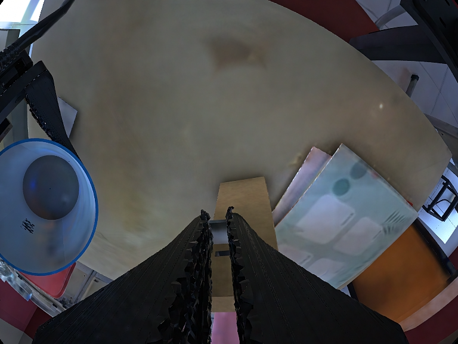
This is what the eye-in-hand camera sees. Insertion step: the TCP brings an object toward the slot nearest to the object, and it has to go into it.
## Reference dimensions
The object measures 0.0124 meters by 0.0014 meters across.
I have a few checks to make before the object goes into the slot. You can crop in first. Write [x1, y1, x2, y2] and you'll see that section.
[170, 200, 270, 300]
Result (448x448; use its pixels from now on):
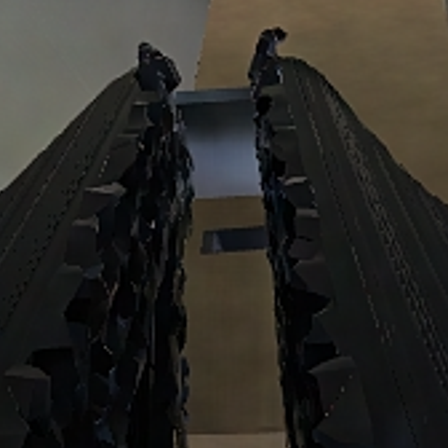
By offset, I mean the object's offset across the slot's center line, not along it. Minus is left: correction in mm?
1.5 mm
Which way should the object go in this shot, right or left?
It should go right.
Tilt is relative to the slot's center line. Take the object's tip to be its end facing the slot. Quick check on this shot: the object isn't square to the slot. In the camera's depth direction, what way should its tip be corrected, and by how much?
Toward the camera, 27°
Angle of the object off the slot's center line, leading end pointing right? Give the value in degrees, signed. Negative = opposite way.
-3
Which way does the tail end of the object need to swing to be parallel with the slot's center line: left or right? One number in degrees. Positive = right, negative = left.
-3
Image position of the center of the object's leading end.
(237, 191)
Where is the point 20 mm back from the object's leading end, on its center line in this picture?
(226, 136)
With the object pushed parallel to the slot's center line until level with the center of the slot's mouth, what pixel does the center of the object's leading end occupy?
(254, 239)
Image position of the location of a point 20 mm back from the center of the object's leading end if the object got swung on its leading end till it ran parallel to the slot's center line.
(198, 74)
